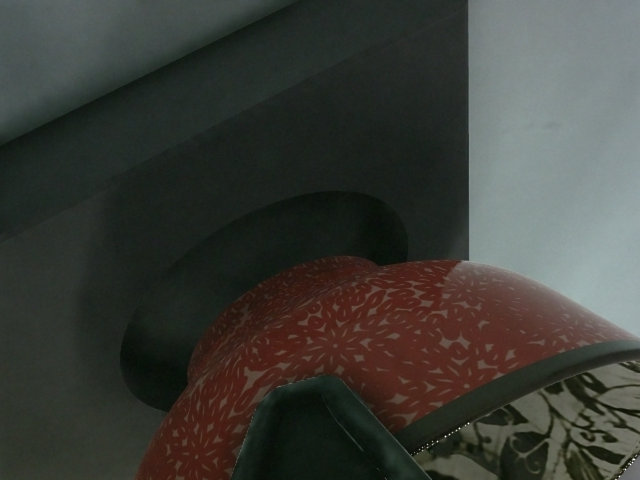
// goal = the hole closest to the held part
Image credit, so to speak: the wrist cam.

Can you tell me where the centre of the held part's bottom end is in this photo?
(292, 337)
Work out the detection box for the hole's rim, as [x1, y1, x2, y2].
[121, 191, 407, 413]
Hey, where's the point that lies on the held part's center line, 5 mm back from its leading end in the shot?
(302, 353)
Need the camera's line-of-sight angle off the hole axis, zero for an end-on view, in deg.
58
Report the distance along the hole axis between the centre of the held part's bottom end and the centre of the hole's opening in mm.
5 mm
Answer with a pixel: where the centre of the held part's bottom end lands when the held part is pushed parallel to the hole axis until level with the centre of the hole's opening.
(282, 319)
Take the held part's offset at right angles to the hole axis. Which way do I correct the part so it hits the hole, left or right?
left
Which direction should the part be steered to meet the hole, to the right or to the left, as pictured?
It should be steered to the left.
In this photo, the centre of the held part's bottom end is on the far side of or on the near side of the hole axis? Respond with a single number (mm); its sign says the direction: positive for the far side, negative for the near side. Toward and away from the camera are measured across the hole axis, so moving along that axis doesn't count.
+4
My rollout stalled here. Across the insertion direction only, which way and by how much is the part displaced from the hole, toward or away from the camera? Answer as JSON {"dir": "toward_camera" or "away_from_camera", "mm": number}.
{"dir": "away_from_camera", "mm": 4}
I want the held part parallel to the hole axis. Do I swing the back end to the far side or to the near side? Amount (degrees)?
1° to the far side
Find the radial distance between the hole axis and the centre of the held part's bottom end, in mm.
4
